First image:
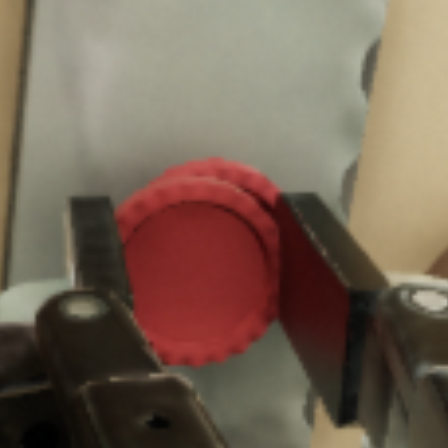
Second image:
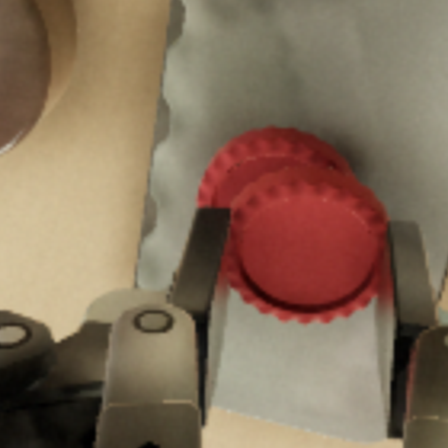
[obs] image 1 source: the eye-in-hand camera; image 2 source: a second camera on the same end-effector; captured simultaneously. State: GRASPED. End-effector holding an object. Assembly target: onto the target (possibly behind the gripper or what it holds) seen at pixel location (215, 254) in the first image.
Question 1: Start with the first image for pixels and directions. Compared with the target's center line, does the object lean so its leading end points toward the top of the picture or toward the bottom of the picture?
Down
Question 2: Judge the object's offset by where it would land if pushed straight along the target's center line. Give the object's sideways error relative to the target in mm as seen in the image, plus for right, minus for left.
-6.7 mm
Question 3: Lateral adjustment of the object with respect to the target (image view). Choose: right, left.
Right
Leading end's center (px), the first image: (186, 265)
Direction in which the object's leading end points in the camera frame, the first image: [-0.01, -0.18, 0.98]
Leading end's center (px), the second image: (307, 236)
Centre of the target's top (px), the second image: (276, 214)
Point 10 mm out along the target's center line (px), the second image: (269, 242)
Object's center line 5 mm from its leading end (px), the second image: (307, 252)
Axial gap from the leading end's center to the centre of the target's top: 5.5 mm
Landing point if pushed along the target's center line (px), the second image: (310, 220)
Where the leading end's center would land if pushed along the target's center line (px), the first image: (178, 253)
